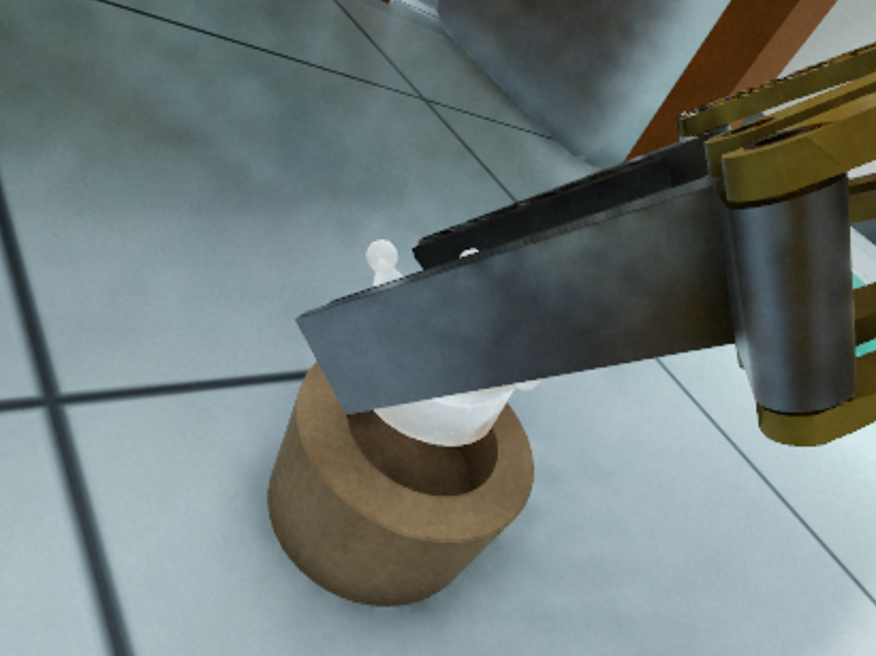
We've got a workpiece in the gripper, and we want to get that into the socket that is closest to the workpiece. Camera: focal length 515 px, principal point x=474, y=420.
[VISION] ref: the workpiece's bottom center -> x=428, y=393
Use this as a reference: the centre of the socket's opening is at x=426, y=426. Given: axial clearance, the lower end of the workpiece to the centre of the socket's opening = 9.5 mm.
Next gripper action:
Tilt the workpiece's rear end 5° to the right and 4° toward the viewer, pivoting on its bottom. Shift the workpiece 4 mm to the right and 2 mm toward the viewer. Then push it straight in.

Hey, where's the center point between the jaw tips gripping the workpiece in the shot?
x=388, y=311

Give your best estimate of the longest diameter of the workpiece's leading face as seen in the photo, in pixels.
144

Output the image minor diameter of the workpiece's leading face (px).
87

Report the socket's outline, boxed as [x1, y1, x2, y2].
[347, 367, 497, 496]

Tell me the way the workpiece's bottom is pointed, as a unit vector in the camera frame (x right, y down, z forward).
[-0.39, 0.69, 0.61]

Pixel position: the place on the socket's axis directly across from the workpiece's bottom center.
x=440, y=405

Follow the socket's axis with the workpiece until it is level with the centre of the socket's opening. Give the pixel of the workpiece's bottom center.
x=416, y=414
